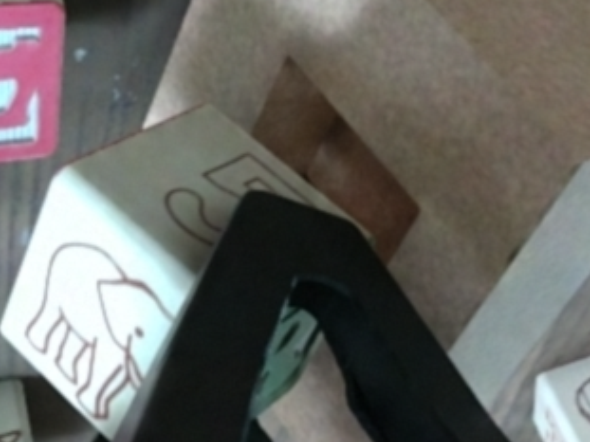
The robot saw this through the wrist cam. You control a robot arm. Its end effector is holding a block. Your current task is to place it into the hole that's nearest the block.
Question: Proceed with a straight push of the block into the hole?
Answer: Not yet. Swing the block's rear end 9° toward the top of the picture and 12° further from the camera, pivoting on its leading end. Twist it 3° clockwise, as seen from its rear end. Move the block 3.0 mm toward the top of the picture. Then push it straight in.
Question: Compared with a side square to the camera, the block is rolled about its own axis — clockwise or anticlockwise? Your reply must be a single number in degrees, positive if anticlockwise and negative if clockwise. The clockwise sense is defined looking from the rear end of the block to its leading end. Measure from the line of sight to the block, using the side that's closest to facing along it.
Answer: 25
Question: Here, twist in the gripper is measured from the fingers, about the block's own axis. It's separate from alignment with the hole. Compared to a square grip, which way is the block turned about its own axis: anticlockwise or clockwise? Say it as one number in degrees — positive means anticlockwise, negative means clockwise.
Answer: 8
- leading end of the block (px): [255, 244]
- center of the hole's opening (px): [311, 203]
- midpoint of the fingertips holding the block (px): [240, 293]
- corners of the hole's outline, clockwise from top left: [287, 53], [422, 209], [334, 351], [220, 199]
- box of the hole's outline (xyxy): [220, 53, 422, 351]
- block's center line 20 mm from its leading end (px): [161, 301]
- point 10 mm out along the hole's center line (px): [257, 220]
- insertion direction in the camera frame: [0.77, -0.17, 0.62]
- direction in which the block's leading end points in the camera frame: [0.58, -0.26, 0.77]
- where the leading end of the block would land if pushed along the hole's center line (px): [316, 224]
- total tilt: 15°
